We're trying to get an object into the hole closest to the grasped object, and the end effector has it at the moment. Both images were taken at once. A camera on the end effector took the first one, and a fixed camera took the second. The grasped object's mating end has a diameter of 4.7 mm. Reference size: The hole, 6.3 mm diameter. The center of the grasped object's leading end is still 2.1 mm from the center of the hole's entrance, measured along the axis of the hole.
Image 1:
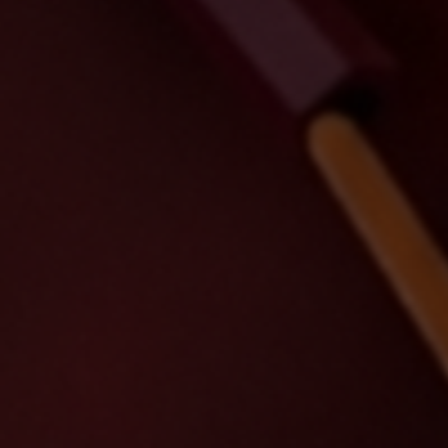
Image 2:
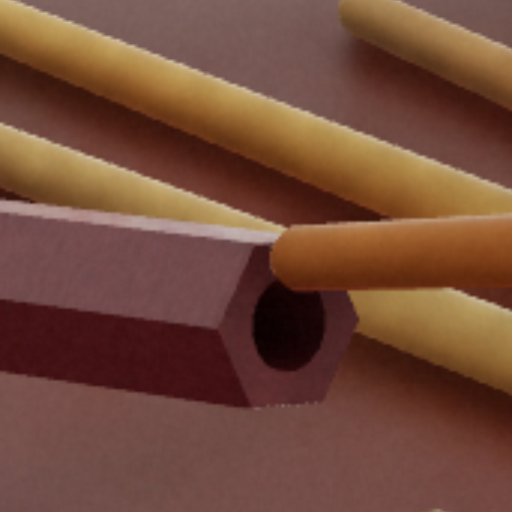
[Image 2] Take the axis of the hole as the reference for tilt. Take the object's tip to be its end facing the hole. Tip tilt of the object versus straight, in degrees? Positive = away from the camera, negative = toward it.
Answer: +6°

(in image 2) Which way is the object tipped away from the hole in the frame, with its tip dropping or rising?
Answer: dropping

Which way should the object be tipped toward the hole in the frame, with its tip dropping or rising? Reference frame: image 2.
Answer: rising

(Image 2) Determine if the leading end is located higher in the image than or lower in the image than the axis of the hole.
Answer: higher

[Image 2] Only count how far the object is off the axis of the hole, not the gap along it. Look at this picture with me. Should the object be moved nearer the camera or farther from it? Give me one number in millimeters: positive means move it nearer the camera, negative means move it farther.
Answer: -3 mm

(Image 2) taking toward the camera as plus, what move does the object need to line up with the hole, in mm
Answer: -3 mm
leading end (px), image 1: (324, 126)
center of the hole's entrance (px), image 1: (349, 113)
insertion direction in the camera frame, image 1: [-0.61, -0.70, 0.37]
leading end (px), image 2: (288, 258)
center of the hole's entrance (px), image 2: (289, 323)
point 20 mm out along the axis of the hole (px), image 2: (499, 352)
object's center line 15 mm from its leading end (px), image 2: (428, 253)
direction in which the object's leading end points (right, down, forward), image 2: [-0.54, 0.04, 0.84]
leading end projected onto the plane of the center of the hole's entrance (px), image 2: (266, 256)
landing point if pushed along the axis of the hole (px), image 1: (312, 111)
